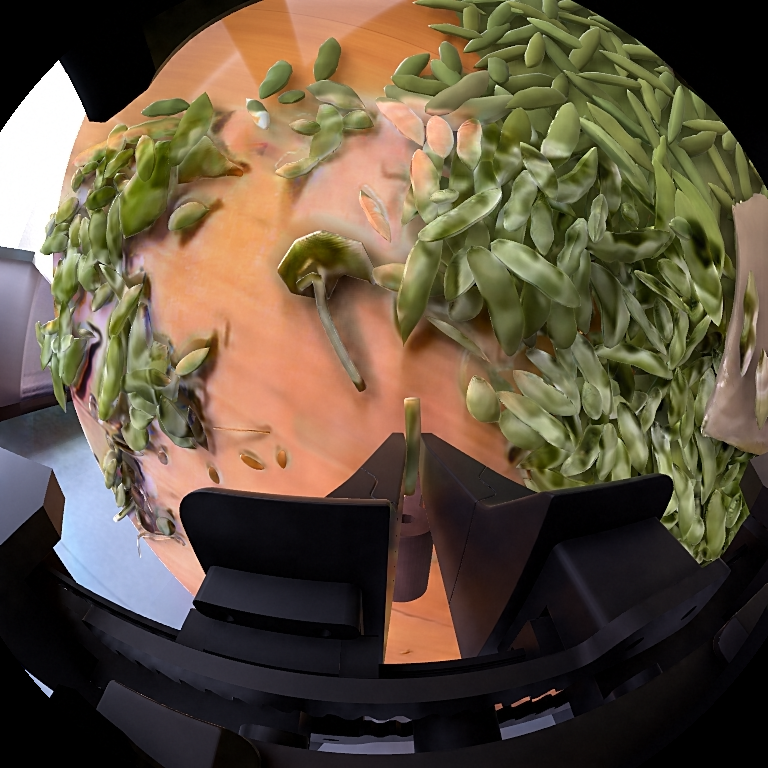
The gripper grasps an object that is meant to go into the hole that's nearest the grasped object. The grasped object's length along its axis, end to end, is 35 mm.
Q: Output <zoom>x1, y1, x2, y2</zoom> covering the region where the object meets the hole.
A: <zoom>320, 400, 480, 560</zoom>
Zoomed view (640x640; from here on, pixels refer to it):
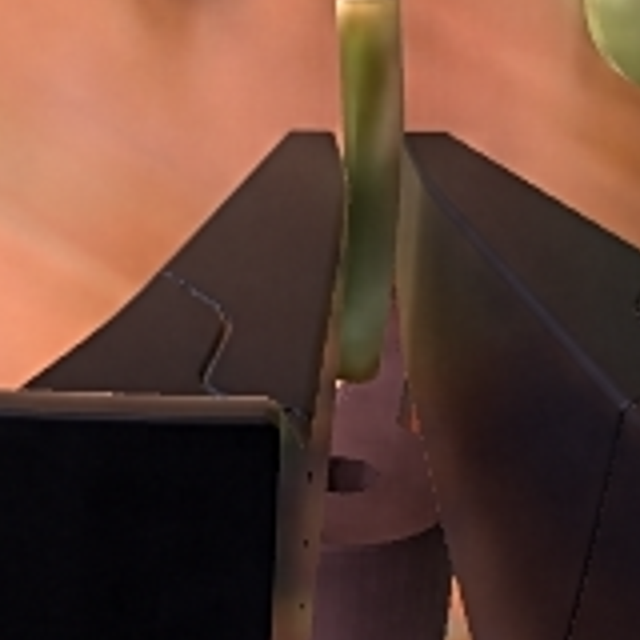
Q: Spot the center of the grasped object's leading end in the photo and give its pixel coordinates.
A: [352, 371]
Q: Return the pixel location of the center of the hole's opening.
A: [341, 475]
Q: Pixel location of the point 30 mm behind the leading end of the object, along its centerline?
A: [368, 48]
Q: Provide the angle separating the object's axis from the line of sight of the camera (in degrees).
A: 61.4°
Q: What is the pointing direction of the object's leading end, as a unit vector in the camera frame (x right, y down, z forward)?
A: [-0.02, 0.99, 0.16]
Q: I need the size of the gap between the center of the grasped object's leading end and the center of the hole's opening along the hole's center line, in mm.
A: 8.4 mm
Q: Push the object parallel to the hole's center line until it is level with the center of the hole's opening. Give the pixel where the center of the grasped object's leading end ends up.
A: [346, 449]
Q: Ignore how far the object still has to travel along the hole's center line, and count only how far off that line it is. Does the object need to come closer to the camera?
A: Yes.
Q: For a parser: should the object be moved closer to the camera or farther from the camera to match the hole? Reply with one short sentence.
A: It should be moved closer to the camera.
